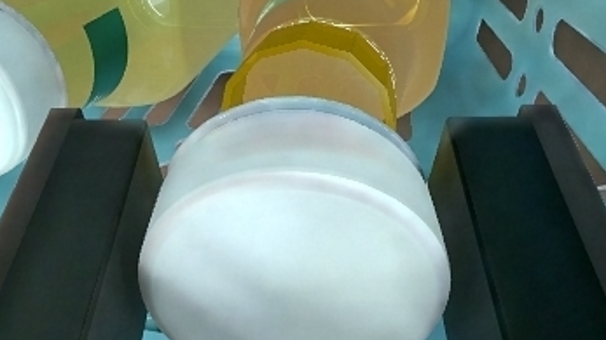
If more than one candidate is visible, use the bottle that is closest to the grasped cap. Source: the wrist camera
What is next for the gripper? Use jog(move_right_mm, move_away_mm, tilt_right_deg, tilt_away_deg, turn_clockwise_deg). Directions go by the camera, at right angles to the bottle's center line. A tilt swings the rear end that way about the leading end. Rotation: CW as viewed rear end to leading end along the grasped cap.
jog(-2.7, -0.9, -10, -1, 0)
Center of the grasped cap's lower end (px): x=292, y=213
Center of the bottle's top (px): x=303, y=128
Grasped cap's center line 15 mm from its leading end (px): x=290, y=289
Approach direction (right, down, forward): [0.24, -0.53, 0.82]
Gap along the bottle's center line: 25.1 mm
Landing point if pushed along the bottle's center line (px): x=316, y=136
